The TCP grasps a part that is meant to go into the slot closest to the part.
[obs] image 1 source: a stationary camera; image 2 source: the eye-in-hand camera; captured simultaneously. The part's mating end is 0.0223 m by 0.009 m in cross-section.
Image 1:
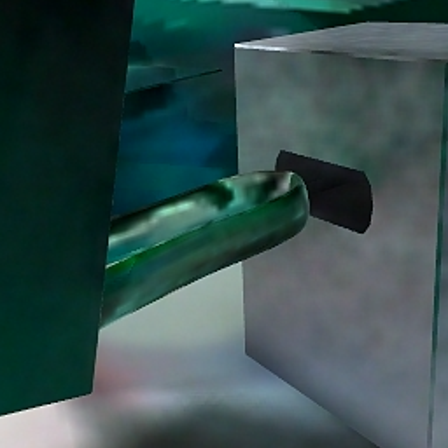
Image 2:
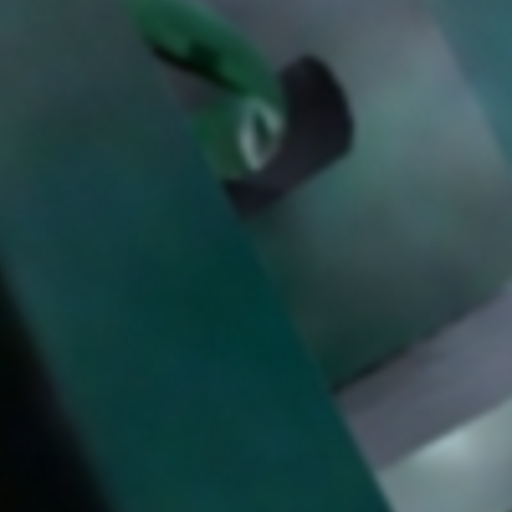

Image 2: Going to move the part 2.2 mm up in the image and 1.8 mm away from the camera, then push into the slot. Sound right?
No. That move goes the wrong way. Swing the part's tail end 4° down in the image and 3° towards the camera, pivoting on its leading end. Move the part 2.2 mm down in the image and 1.8 mm away from the camera. Then push it straight in.
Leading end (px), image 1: (298, 191)
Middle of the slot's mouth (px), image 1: (319, 189)
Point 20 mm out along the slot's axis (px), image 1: (243, 213)
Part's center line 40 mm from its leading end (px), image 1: (132, 256)
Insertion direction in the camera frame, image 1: [0.88, -0.20, 0.43]
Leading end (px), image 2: (251, 135)
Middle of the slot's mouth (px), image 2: (249, 155)
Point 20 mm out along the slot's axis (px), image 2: (133, 123)
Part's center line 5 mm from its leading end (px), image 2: (224, 123)
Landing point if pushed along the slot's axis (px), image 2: (268, 139)
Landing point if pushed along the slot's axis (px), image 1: (309, 187)
